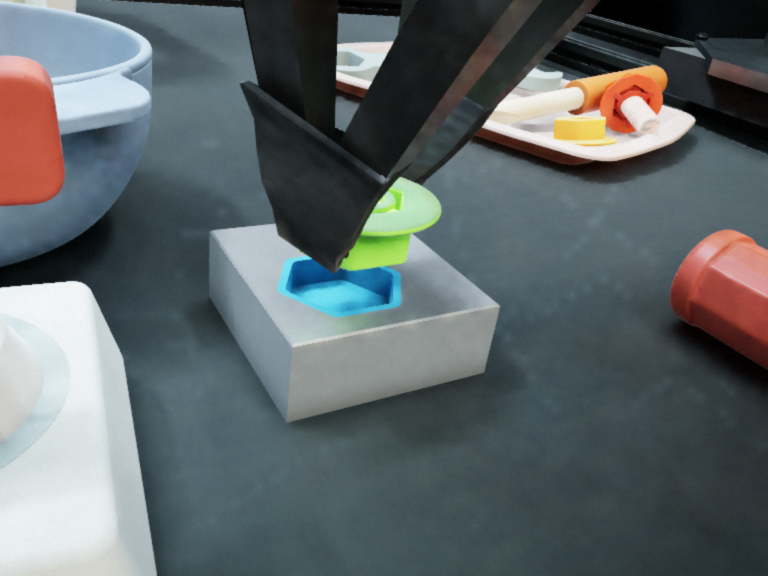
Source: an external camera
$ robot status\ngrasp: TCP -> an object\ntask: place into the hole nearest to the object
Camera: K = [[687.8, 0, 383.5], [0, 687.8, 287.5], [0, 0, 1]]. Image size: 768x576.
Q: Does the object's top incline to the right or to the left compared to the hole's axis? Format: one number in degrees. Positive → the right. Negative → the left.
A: 0
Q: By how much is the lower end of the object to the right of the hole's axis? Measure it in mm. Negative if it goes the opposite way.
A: 2
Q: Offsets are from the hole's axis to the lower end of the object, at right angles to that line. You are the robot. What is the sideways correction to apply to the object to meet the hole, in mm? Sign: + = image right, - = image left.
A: -2 mm
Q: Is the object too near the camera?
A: Yes
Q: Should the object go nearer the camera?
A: No
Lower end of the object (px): [352, 244]
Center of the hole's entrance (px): [341, 281]
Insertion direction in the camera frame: [-0.13, 0.87, 0.48]
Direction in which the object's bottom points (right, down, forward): [-0.12, 0.87, 0.47]
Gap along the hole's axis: 11 mm
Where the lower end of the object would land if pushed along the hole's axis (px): [347, 288]
